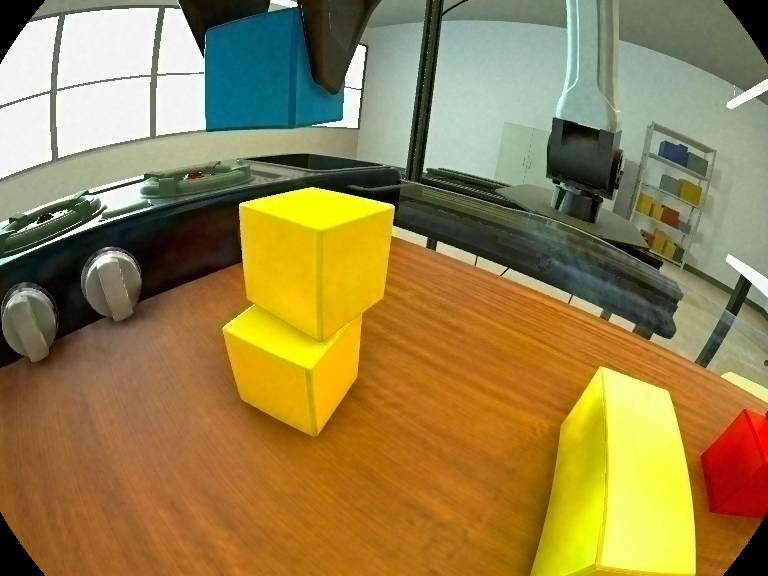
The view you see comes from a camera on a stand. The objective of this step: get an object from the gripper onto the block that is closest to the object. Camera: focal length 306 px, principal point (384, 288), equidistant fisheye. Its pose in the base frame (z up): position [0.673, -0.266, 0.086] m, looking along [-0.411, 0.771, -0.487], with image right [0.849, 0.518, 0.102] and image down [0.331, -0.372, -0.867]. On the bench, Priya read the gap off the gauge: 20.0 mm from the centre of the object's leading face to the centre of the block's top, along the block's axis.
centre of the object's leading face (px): (275, 124)
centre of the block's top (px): (316, 202)
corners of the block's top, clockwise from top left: (235, 203), (312, 186), (396, 204), (322, 228)
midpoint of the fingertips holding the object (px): (277, 90)
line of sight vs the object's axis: 85 degrees
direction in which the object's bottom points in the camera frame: [-0.08, 0.82, 0.57]
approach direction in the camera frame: [-0.10, 0.87, 0.49]
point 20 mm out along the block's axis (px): (320, 123)
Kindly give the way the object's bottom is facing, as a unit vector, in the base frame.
[-0.03, 0.10, -0.99]
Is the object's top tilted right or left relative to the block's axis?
left
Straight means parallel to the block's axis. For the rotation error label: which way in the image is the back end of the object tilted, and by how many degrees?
Left, 3°
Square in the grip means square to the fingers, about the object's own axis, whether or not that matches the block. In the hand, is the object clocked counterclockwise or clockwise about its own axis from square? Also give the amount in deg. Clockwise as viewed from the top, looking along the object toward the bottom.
clockwise, 1 degree
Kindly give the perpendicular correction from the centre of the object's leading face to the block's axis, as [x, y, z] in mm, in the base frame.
[18.3, -1.1, 0.0]
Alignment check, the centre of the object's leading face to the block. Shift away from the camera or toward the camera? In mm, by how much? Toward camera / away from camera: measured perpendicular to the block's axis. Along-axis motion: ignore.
toward, 14 mm
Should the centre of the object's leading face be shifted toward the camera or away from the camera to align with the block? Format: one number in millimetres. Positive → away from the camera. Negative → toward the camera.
-14
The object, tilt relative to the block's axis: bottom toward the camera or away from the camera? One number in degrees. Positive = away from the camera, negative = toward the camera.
5
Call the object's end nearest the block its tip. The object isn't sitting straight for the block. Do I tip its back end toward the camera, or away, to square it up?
Away
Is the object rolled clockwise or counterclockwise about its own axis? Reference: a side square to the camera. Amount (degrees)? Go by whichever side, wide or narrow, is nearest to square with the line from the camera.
clockwise, 35 degrees
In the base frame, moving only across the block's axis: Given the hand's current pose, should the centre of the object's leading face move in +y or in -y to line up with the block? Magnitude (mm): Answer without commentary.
-y, 1 mm
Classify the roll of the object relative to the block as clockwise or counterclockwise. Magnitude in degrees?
counterclockwise, 15 degrees
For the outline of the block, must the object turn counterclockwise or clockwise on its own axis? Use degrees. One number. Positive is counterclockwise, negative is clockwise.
-15
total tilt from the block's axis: 6 degrees
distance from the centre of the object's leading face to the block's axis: 18 mm
